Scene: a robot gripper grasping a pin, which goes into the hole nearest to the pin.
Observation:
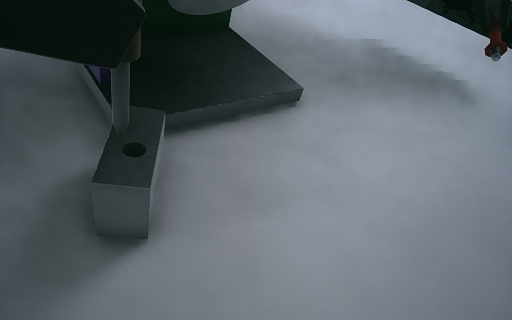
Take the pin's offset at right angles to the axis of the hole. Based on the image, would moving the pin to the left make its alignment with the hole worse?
Yes

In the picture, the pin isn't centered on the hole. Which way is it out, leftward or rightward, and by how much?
Leftward, 5.0 mm
